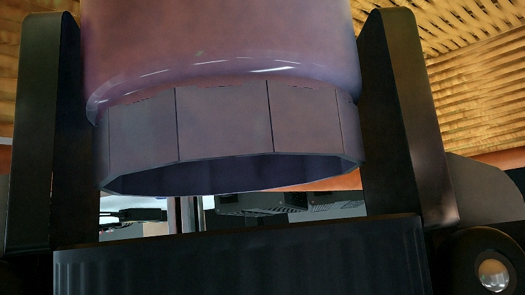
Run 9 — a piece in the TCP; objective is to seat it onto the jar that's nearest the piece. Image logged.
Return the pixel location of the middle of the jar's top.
(232,180)
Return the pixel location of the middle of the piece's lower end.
(241,229)
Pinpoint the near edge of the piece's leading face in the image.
(242,227)
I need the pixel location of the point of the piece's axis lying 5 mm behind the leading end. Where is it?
(244,263)
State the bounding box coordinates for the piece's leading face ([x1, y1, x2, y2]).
[53, 212, 419, 247]
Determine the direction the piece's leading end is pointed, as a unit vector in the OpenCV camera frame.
[-0.09, -0.98, 0.19]
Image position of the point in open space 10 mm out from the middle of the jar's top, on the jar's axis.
(238,238)
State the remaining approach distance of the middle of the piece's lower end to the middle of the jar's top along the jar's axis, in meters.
0.0088 m
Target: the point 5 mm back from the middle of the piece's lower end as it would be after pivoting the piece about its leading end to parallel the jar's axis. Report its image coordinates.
(244,263)
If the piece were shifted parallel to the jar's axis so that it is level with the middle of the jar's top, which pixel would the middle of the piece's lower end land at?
(236,173)
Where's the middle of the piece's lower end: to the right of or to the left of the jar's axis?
right
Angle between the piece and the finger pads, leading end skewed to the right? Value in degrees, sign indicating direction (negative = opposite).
-1.2
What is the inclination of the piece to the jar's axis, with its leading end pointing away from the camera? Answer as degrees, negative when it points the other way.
-0.8
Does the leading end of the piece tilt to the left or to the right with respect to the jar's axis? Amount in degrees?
right, 0.5 degrees
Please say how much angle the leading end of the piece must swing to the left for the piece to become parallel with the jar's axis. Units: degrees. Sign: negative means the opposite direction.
0.5
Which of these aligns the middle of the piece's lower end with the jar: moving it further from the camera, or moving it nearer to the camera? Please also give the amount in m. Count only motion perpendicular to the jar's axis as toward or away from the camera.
further, 0.0079 m
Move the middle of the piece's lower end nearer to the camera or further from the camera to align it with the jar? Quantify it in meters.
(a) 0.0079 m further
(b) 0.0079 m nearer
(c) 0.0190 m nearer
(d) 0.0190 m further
a
